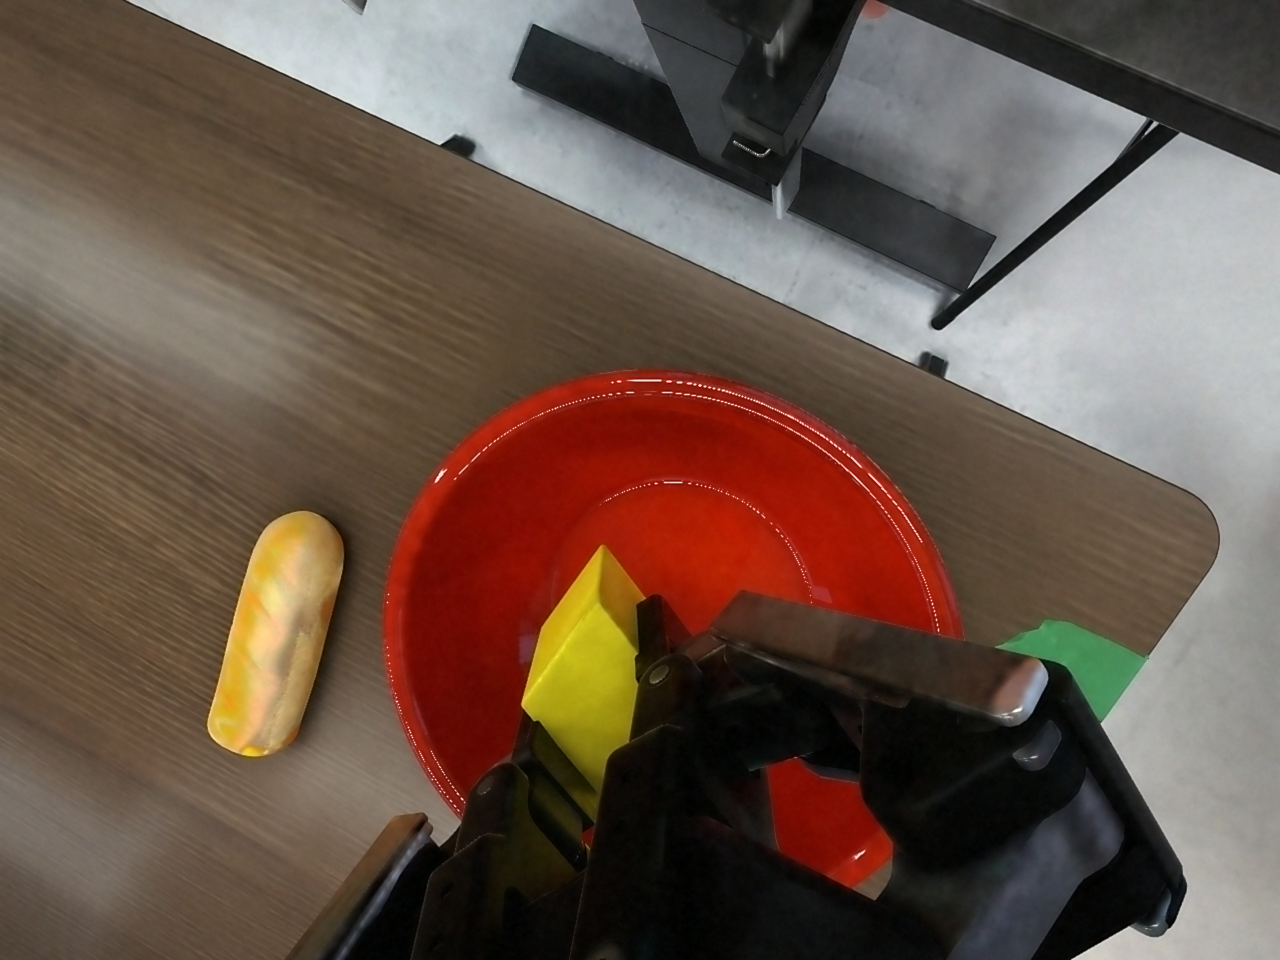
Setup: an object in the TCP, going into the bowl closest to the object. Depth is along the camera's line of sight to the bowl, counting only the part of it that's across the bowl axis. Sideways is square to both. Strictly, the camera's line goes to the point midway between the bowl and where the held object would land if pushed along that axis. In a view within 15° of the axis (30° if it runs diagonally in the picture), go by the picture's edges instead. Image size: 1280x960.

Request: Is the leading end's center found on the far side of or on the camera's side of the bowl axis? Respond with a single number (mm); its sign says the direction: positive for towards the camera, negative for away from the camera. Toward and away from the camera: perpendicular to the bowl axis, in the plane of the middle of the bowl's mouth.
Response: +6
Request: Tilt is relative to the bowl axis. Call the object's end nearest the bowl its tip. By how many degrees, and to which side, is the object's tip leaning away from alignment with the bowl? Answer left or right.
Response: 13 degrees, left
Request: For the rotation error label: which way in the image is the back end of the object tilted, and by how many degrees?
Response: Right, 13°
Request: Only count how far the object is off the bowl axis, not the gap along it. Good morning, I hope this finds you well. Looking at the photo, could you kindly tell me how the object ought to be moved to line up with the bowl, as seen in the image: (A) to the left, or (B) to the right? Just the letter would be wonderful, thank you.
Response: B
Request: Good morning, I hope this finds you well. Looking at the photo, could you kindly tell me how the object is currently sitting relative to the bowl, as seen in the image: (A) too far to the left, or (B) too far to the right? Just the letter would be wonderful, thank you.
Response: A
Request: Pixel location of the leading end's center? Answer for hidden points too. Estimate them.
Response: [617, 643]
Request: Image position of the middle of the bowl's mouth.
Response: [647, 671]
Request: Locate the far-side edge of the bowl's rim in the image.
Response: [538, 872]
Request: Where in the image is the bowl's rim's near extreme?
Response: [778, 429]
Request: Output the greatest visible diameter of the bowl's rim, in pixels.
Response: 551 px
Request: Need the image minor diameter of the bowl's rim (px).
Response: 499 px
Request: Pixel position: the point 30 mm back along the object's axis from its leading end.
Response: [614, 706]
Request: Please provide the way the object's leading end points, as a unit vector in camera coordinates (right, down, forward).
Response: [-0.01, -0.24, 0.97]
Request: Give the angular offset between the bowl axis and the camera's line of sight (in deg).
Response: 27 degrees
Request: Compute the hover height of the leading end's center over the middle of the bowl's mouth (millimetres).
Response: 7 mm
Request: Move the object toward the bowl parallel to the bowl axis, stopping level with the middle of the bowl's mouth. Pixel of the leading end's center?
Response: [623, 633]
